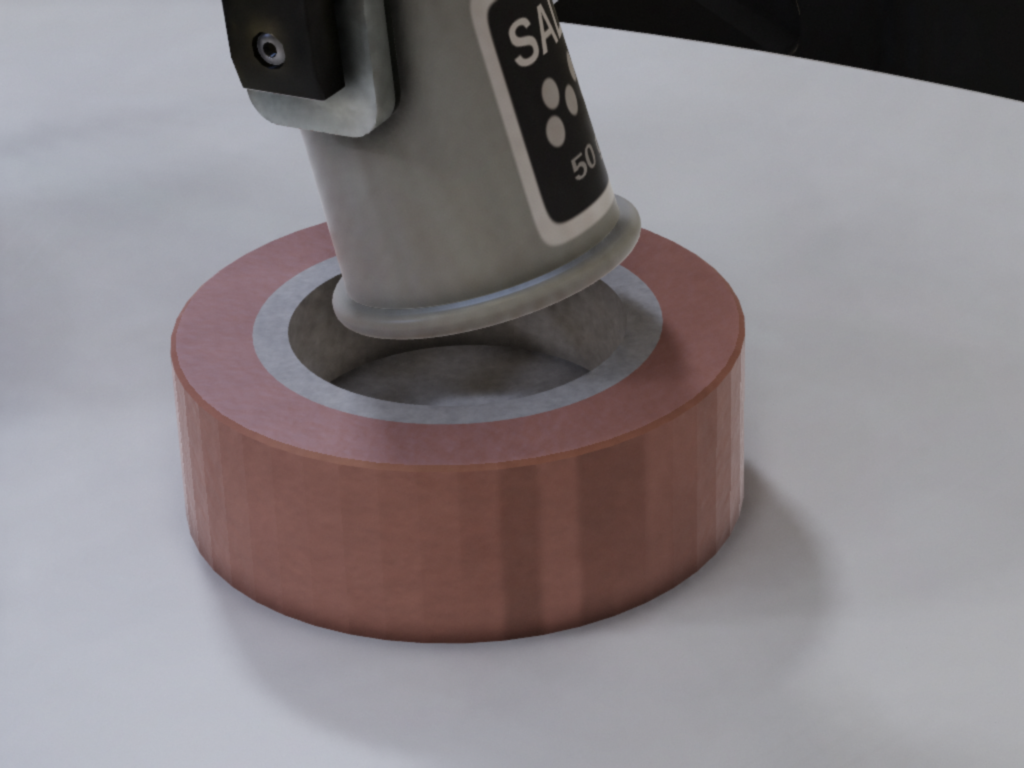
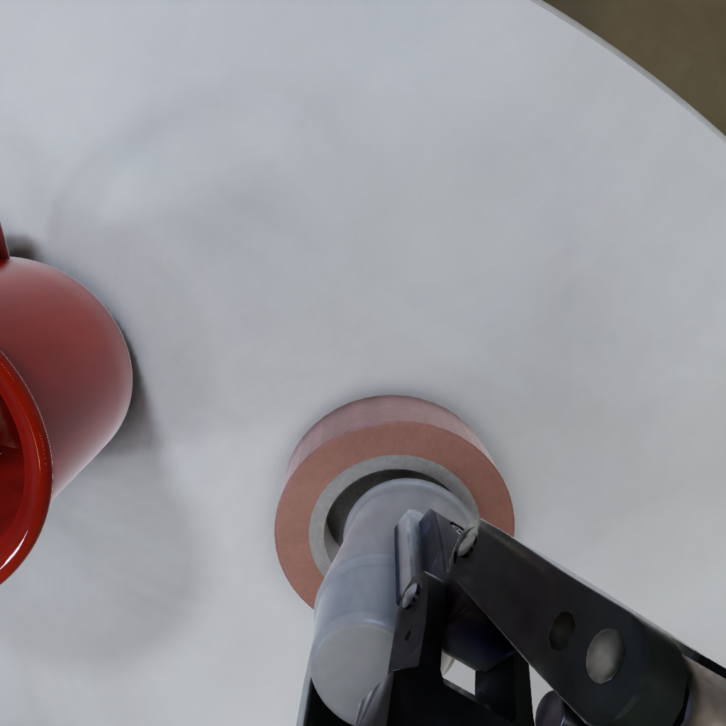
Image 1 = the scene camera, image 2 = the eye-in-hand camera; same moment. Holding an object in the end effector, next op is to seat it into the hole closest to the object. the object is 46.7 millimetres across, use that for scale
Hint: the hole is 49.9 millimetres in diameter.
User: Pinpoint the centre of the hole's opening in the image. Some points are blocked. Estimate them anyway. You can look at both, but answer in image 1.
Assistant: [457, 322]

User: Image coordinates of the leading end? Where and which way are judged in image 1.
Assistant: [490, 276]

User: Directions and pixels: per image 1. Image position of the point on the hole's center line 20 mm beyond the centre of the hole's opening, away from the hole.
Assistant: [452, 199]

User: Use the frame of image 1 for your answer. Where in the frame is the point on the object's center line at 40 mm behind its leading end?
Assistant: [412, 19]

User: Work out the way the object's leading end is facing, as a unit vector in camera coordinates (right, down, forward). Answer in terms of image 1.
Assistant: [0.27, 0.89, 0.35]

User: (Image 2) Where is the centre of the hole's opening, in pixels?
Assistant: [395, 534]

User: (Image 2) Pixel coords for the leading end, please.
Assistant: [411, 543]

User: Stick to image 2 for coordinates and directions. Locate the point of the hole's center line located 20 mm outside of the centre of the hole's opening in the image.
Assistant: [400, 568]

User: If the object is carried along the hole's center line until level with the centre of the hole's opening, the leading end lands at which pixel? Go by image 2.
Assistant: [409, 532]

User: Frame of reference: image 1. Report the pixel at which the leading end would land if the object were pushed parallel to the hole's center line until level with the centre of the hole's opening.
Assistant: [492, 318]

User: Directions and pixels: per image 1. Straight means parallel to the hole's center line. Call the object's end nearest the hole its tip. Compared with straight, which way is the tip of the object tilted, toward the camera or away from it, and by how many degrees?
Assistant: Toward the camera, 8°

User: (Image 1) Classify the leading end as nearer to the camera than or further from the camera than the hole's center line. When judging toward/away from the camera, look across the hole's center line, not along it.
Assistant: Further

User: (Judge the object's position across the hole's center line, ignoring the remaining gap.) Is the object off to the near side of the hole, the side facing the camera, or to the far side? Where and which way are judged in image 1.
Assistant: far

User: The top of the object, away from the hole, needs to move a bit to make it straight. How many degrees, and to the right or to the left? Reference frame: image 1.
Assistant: 14° to the right

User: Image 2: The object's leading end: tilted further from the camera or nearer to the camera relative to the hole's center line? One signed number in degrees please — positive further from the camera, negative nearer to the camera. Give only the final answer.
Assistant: 10

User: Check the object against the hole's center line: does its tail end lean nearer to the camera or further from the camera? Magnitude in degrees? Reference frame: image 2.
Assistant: Nearer, 10°
